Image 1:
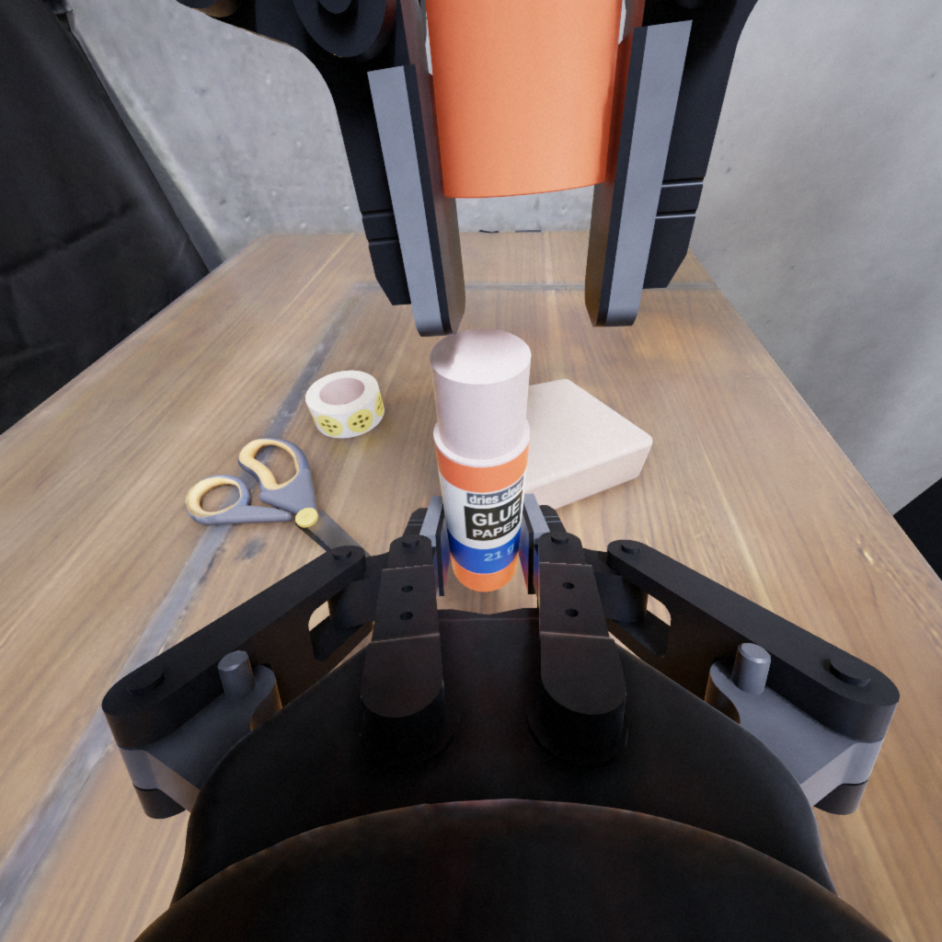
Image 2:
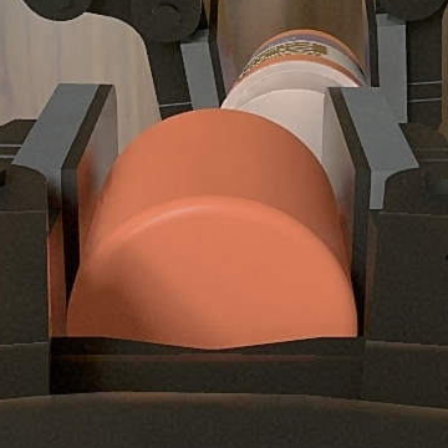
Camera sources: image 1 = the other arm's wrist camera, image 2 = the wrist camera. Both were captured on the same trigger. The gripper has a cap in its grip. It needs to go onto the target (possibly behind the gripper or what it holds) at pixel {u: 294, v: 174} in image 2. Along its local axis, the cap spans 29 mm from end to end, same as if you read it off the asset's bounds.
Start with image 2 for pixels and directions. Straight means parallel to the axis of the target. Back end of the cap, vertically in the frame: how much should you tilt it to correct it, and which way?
9°, up
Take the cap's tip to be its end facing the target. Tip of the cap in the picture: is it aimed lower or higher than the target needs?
higher
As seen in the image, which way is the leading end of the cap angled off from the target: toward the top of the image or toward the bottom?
top
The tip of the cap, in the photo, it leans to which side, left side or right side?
left
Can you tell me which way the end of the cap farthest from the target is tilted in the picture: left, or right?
Right
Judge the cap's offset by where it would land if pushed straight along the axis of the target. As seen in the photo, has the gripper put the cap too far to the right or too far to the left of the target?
It has put it too far to the left.
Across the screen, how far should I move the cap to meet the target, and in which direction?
7.9 mm to the right
